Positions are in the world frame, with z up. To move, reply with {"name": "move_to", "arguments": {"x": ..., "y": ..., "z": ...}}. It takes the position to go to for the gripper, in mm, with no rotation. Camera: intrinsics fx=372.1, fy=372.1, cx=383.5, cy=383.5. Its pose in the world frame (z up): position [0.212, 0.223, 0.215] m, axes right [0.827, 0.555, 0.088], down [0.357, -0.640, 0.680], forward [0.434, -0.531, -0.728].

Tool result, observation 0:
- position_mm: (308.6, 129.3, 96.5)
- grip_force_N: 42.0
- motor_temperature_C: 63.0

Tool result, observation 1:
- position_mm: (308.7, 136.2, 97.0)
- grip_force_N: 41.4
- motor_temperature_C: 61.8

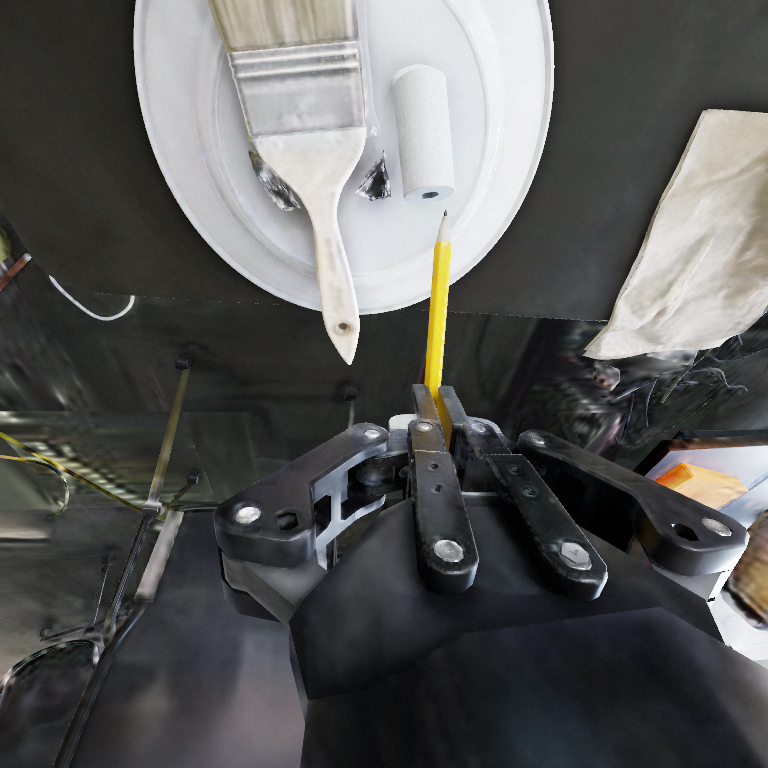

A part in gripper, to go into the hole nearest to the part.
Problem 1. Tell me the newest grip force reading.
41.4 N
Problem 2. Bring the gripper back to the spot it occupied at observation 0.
{"name": "move_to", "arguments": {"x": 308.6, "y": 129.3, "z": 96.5}}
